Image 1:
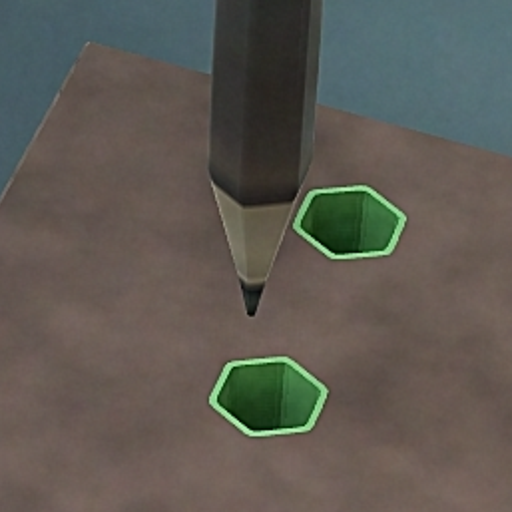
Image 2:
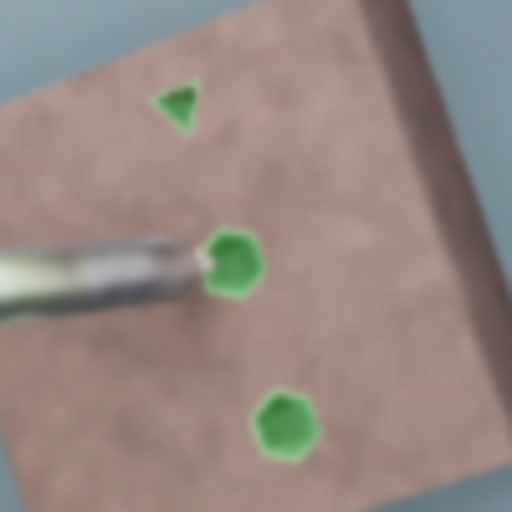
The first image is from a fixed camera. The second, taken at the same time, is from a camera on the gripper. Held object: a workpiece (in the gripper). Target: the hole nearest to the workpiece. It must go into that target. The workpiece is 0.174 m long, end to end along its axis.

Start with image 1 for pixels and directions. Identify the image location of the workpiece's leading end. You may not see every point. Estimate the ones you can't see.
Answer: (251, 313)

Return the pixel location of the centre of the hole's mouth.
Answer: (268, 396)

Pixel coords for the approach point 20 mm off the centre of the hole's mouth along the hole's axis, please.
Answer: (283, 199)

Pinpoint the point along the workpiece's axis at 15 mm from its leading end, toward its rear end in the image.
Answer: (260, 162)

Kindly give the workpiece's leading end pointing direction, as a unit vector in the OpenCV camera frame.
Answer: [-0.16, 0.66, 0.73]

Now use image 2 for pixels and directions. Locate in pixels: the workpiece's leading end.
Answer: (220, 262)

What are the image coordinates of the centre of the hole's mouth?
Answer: (232, 263)

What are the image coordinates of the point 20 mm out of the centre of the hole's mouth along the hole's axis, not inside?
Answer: (164, 271)

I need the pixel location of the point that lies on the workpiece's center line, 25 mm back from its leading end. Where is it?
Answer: (131, 272)

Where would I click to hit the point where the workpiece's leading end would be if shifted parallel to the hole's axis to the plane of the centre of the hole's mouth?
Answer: (245, 259)

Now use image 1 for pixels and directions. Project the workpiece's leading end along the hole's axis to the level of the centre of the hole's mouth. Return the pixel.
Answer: (246, 388)

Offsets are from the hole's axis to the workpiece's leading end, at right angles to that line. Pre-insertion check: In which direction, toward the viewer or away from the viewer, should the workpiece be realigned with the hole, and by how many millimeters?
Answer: Toward the viewer, 1 mm

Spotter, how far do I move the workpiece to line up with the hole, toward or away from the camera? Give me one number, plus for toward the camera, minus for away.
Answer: +1 mm

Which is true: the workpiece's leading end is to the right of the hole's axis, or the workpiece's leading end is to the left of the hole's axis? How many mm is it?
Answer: 2 mm left

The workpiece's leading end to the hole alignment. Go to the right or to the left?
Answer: right

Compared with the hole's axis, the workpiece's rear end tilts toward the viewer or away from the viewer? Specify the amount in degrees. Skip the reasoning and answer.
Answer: 0.2 deg toward

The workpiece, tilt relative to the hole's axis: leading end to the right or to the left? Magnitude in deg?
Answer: 0.4 deg right

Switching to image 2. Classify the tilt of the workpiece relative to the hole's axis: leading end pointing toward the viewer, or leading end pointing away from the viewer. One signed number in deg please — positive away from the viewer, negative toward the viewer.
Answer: +0.3
